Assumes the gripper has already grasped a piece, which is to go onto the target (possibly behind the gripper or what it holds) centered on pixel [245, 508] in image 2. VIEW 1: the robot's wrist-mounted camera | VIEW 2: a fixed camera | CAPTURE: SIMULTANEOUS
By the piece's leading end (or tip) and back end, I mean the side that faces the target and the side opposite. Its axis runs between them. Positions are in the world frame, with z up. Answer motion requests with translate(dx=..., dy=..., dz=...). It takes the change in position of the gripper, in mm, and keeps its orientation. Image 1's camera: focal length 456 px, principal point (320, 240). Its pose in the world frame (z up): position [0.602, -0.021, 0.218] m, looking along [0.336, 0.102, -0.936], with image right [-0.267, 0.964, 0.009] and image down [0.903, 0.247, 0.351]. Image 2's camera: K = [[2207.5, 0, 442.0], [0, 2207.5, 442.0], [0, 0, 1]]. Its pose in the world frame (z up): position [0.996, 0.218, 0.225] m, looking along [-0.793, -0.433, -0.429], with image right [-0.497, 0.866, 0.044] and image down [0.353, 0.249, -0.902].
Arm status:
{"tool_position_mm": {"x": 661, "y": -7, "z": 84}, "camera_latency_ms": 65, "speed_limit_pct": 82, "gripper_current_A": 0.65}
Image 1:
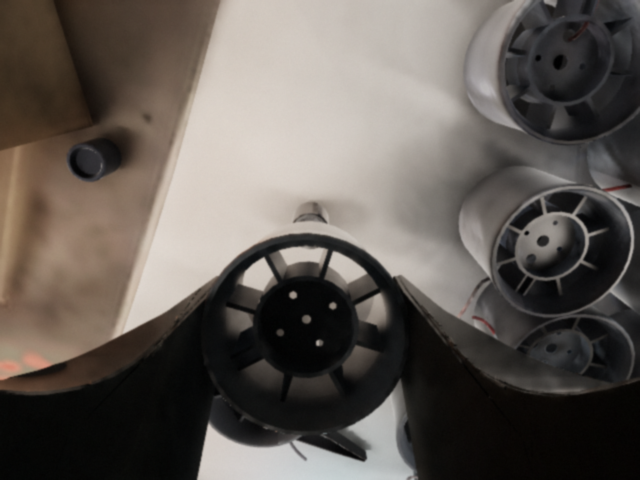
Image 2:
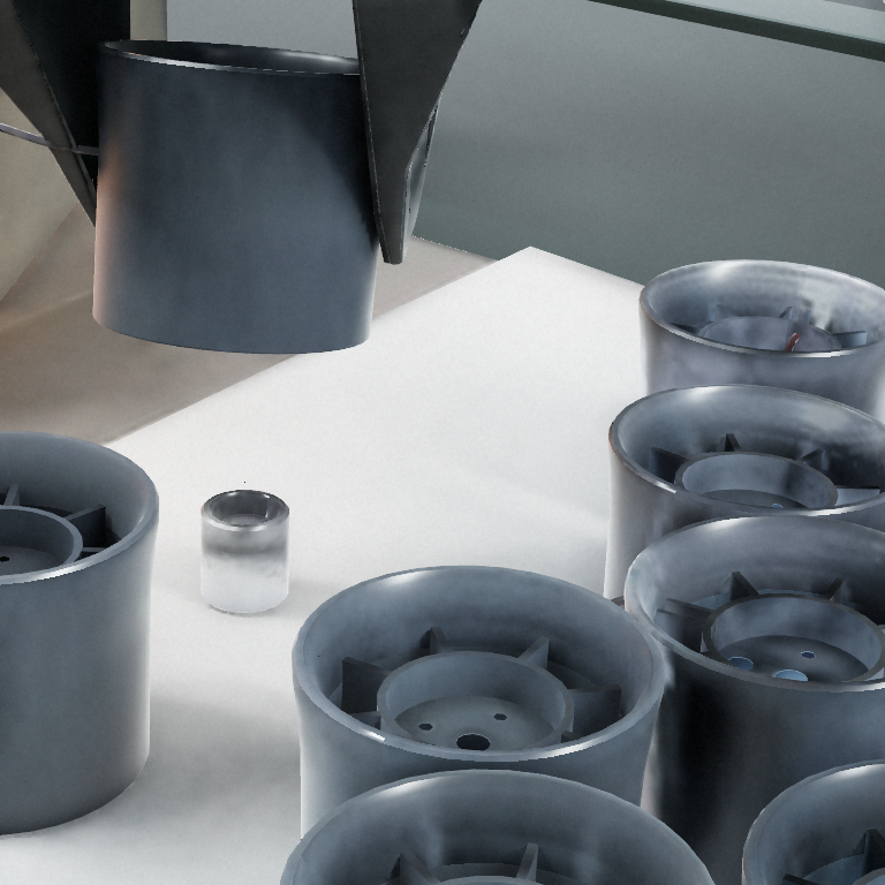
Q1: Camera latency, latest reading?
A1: 65 ms
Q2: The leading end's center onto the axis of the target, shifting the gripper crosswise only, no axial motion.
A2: translate(dx=-8, dy=-2, dz=0)
